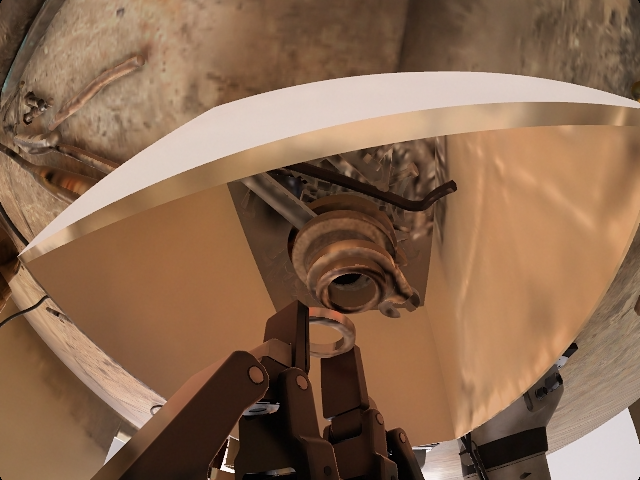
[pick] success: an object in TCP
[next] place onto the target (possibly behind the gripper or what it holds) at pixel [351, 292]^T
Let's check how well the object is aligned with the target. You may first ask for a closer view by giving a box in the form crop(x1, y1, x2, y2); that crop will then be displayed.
crop(190, 190, 420, 420)
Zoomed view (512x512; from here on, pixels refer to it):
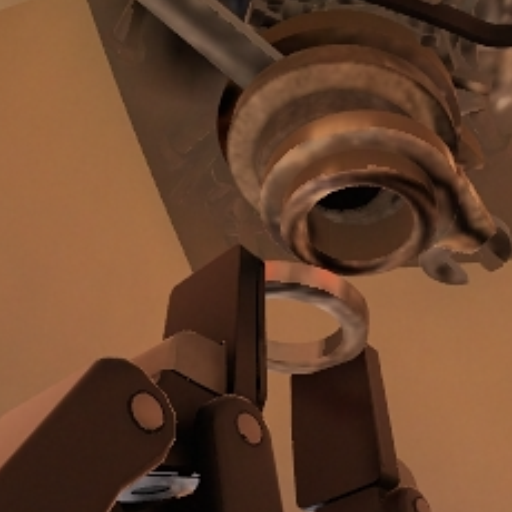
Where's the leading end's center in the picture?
[287, 313]
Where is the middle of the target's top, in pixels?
[360, 229]
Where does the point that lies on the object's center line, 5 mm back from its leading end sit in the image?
[284, 331]
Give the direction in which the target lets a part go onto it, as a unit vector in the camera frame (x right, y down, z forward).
[0.09, -0.57, 0.82]
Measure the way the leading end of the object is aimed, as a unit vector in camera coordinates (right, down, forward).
[0.10, -0.58, 0.80]
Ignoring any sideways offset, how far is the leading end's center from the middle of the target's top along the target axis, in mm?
16 mm
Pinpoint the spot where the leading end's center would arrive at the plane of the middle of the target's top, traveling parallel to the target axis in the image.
[293, 259]
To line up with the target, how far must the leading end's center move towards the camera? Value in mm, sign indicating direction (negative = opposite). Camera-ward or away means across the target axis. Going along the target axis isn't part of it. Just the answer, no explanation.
12
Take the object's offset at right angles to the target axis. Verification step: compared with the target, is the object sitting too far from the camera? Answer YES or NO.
YES
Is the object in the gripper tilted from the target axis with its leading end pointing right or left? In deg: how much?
right, 1°
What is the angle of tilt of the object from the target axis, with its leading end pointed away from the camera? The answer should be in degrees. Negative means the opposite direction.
-1
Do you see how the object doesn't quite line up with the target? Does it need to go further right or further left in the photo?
It needs to go further right.
